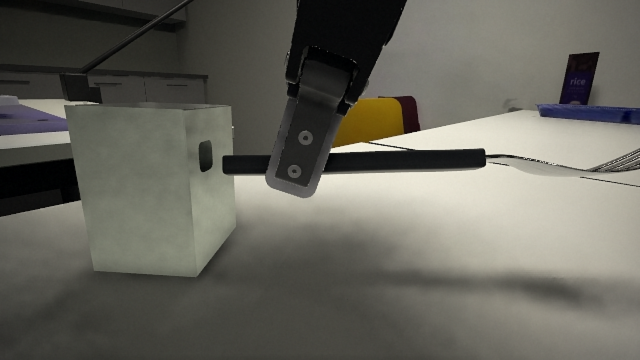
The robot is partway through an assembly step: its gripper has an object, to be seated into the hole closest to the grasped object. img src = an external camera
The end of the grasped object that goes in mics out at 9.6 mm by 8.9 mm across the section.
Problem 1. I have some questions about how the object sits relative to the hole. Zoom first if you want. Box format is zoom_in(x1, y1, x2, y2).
zoom_in(170, 120, 280, 230)
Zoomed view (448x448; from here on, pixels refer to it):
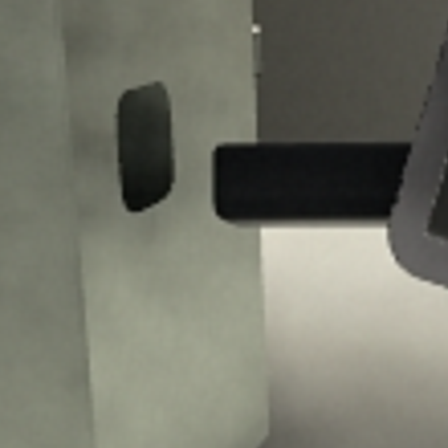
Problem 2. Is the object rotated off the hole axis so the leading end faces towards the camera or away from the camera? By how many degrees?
0 degrees
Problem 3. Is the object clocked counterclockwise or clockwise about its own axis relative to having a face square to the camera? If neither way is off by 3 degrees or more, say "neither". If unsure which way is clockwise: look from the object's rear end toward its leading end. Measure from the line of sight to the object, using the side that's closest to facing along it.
Clockwise
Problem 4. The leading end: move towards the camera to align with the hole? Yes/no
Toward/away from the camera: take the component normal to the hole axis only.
Yes
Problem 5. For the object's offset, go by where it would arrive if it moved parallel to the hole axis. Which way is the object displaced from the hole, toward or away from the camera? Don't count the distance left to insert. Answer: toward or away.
away
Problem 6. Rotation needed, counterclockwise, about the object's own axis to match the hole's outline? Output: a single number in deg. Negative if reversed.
21
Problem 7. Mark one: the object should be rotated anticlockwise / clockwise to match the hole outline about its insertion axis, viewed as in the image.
anticlockwise
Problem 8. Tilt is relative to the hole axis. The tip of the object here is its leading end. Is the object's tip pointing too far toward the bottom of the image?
Yes
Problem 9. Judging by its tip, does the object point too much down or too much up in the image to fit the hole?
down
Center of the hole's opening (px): [146, 147]
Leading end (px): [224, 186]
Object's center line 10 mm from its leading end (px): [313, 184]
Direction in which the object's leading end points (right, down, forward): [-1.00, 0.02, 0.05]
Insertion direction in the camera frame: [-1.00, -0.05, 0.04]
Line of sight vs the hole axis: 67 degrees
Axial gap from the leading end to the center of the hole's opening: 0.006 m
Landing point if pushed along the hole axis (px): [167, 184]
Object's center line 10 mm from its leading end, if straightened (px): [313, 190]
